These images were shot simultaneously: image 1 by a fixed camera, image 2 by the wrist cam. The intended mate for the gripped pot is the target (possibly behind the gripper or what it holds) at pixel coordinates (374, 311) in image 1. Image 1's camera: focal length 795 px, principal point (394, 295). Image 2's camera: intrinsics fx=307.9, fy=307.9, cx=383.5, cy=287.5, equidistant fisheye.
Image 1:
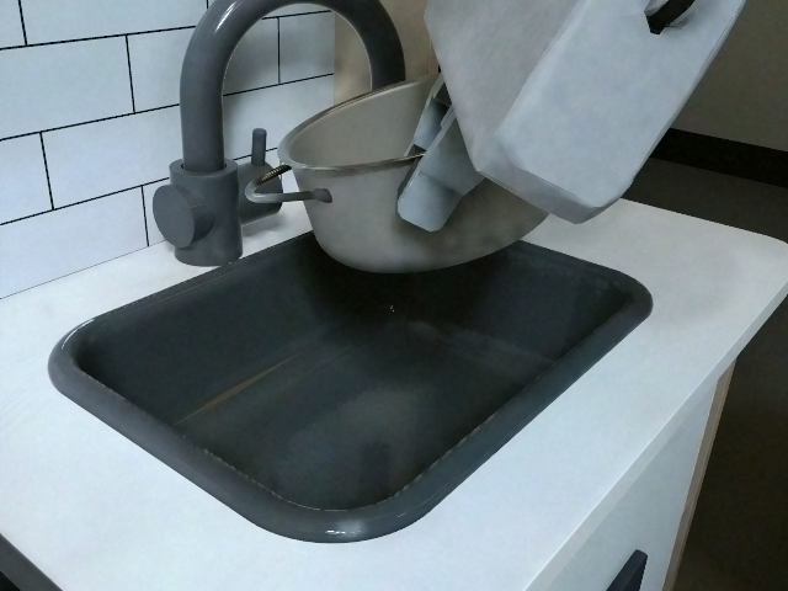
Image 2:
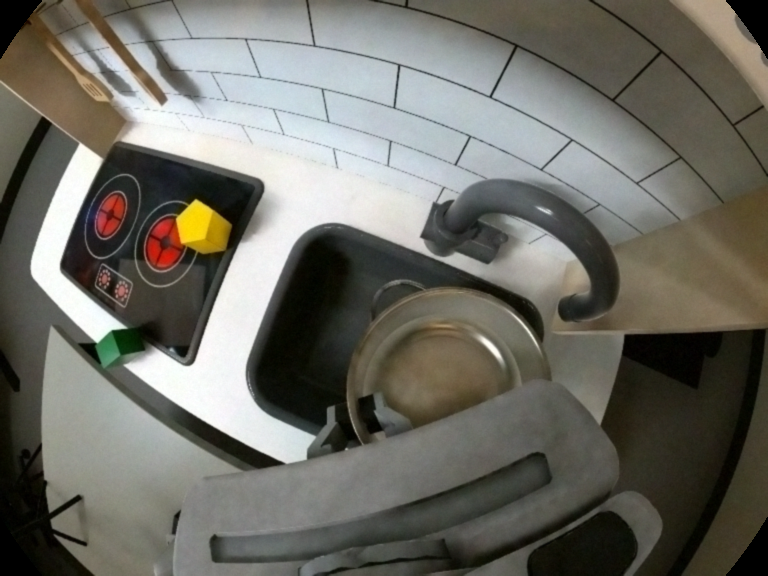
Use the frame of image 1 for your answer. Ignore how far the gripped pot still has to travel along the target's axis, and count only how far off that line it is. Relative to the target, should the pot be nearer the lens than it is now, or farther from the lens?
Nearer
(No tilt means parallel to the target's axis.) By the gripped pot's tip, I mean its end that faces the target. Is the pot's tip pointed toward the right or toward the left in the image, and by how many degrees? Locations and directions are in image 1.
Toward the right, 17°
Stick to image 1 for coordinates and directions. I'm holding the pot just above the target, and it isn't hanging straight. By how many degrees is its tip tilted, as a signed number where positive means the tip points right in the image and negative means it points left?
17°
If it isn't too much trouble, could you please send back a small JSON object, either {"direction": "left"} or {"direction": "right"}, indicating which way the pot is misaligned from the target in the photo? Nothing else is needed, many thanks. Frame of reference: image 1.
{"direction": "right"}
